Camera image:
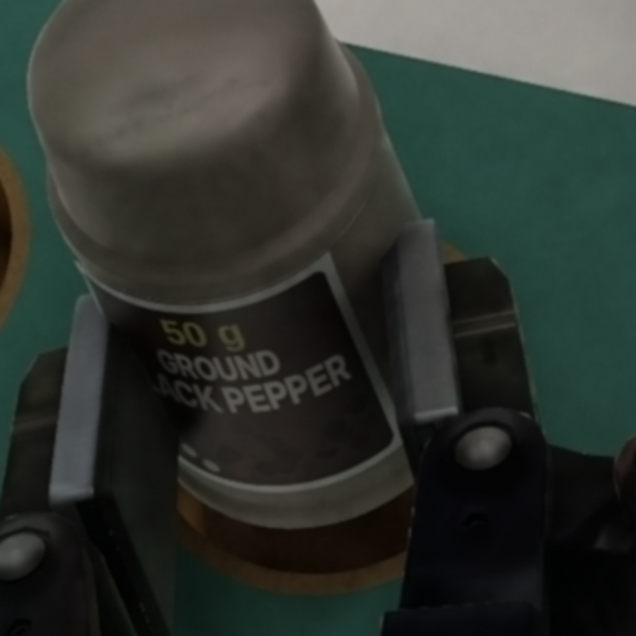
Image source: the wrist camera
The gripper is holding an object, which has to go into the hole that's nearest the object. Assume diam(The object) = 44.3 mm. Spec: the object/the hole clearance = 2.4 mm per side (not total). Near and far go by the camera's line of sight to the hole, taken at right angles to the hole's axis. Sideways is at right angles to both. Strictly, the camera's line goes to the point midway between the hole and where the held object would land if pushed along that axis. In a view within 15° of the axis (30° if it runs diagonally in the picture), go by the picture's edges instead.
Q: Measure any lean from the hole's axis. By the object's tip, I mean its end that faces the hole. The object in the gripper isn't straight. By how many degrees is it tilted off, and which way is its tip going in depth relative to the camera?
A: 9°, tip toward the camera
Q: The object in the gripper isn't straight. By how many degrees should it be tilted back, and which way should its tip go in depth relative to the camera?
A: 9°, tip away from the camera
